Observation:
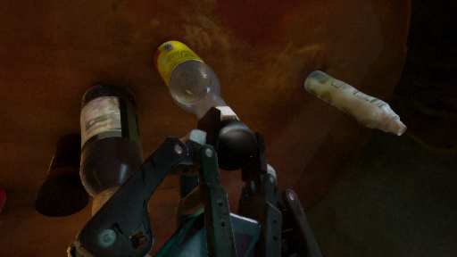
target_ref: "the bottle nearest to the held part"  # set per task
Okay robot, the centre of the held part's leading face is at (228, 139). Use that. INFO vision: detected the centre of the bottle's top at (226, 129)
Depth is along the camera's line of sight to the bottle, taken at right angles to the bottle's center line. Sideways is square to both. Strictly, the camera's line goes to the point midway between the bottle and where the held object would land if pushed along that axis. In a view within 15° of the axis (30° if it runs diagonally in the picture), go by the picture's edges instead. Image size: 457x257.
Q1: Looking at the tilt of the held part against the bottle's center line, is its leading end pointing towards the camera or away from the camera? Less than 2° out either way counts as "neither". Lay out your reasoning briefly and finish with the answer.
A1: Leading end at (228, 139)
10 mm back along its center line: (232, 145)
If it were straight, that would be at (234, 147)
The difference has a component of 2.3 px towards the camera
At about 0.89 px/mm, that's 2.3 / 0.89 = 2.6 mm
Its rear end leans asin(2.6 / 10) = 15° that way, so its leading end points away from the camera
Answer: Away
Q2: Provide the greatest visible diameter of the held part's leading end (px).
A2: 44
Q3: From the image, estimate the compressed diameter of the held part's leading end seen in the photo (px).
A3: 38
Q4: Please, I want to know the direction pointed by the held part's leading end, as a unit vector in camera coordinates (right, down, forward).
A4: [-0.27, -0.41, 0.87]
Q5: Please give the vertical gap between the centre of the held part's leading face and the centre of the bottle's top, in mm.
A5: 10.6
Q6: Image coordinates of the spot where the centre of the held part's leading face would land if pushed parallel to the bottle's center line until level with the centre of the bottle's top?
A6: (223, 131)
